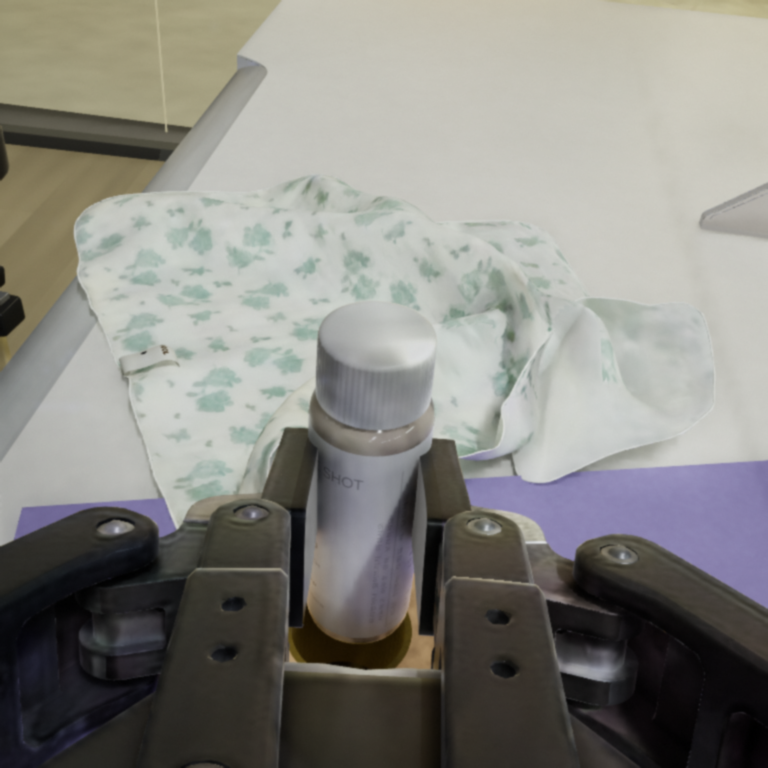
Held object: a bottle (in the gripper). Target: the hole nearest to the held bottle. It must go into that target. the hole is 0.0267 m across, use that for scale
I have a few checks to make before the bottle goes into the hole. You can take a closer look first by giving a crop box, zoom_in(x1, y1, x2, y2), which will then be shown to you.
zoom_in(50, 270, 520, 740)
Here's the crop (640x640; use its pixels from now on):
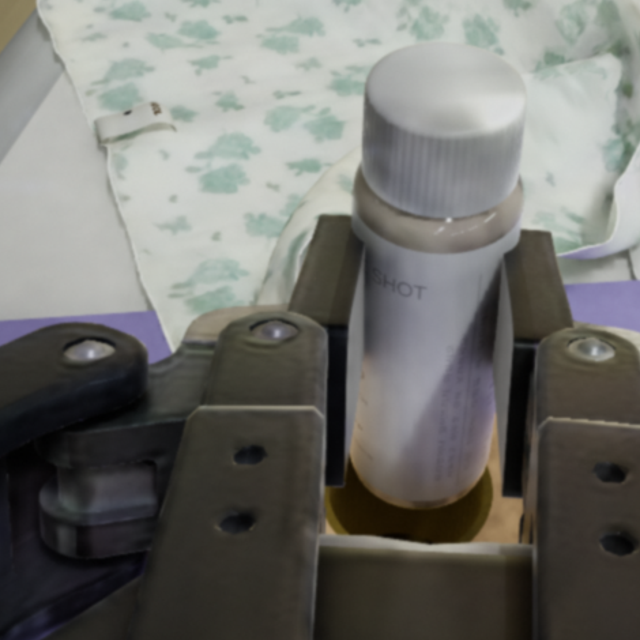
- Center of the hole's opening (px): (406, 486)
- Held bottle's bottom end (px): (418, 454)
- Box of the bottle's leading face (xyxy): [350, 399, 486, 513]
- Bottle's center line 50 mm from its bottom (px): (434, 241)
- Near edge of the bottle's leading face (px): (414, 513)
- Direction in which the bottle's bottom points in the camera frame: [-0.07, 0.78, 0.63]
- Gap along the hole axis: 5 mm
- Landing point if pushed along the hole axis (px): (417, 472)
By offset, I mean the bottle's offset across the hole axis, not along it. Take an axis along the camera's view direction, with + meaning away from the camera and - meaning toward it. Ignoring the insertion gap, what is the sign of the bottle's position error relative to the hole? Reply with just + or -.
+
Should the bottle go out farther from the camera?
No
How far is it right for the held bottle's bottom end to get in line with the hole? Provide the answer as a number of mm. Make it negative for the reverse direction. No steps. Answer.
-2
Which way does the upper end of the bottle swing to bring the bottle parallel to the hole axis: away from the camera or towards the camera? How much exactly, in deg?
Away, 1 deg
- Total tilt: 1 deg
